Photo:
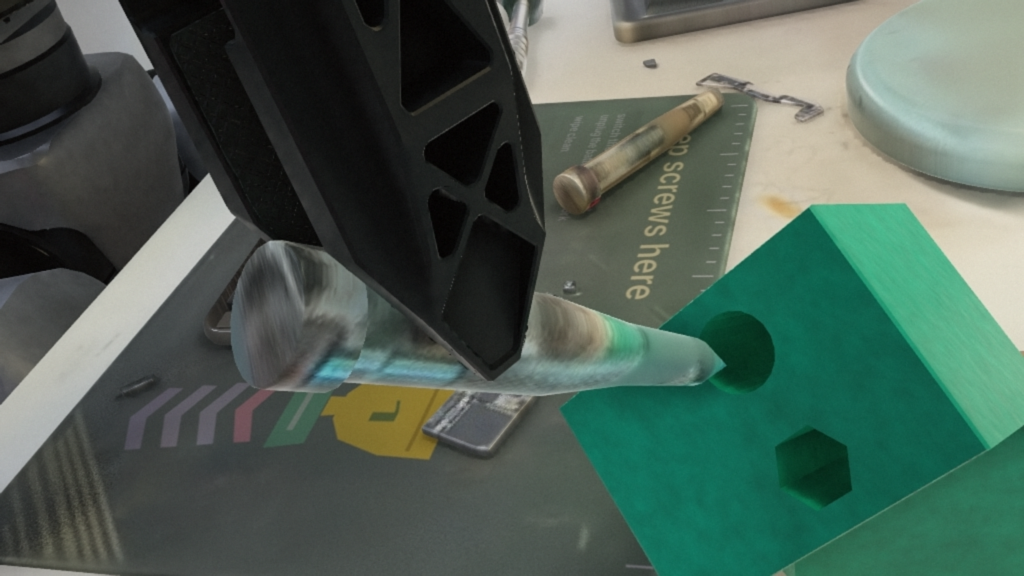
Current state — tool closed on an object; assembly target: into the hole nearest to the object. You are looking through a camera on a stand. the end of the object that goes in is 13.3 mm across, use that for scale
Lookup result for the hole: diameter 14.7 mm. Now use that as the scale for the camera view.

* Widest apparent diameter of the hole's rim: 84 px
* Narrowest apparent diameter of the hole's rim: 75 px
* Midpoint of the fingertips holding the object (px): (451, 349)
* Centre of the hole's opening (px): (735, 352)
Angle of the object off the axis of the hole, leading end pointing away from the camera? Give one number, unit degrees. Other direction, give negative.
-8
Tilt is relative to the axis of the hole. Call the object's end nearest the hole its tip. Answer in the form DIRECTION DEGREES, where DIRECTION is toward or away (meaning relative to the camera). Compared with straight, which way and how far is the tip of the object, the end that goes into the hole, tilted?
toward 8
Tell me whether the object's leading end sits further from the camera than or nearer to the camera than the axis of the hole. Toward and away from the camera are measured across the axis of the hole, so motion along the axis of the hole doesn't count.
Further
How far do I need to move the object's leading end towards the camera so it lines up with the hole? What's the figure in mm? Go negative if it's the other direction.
1
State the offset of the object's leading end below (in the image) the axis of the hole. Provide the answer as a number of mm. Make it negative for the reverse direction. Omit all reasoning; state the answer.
2
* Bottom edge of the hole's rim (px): (747, 393)
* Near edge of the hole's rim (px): (773, 342)
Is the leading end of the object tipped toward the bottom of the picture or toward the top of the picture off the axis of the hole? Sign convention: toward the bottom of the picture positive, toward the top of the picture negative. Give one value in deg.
13
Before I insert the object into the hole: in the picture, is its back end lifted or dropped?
Lifted
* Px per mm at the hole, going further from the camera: 5.2
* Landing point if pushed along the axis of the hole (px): (734, 363)
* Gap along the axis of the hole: 3 mm
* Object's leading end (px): (726, 365)
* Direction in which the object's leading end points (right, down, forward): [0.75, 0.12, 0.65]
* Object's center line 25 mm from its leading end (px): (629, 354)
